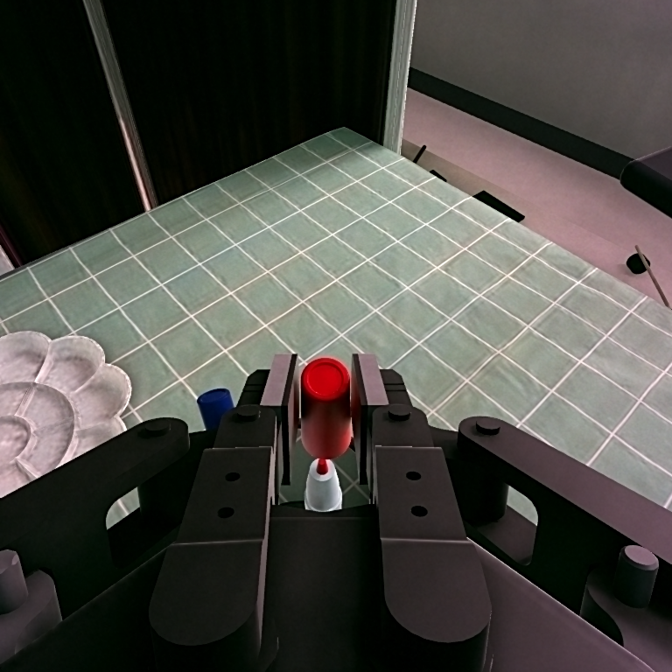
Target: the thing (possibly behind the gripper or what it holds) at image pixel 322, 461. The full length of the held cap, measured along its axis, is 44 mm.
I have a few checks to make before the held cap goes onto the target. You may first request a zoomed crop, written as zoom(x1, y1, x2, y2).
zoom(260, 360, 410, 510)
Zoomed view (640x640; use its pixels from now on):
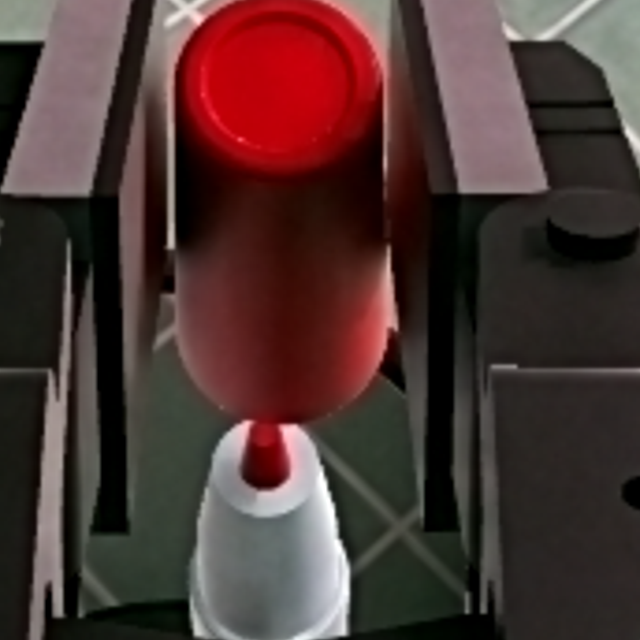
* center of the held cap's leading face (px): (282, 322)
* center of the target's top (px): (265, 431)
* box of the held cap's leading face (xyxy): [175, 223, 388, 426]
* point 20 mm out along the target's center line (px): (262, 321)
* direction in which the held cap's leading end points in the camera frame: [-0.01, 0.51, 0.86]
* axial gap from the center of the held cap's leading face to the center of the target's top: 27 mm
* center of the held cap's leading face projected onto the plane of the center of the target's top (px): (283, 472)
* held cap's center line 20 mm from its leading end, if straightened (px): (280, 186)

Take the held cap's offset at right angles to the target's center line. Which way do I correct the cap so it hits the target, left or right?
left

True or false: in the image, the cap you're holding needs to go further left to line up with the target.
True

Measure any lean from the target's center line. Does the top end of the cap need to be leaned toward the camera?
No

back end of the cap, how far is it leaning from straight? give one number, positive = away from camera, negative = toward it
-9°

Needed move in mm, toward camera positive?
-4 mm

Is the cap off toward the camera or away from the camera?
toward the camera
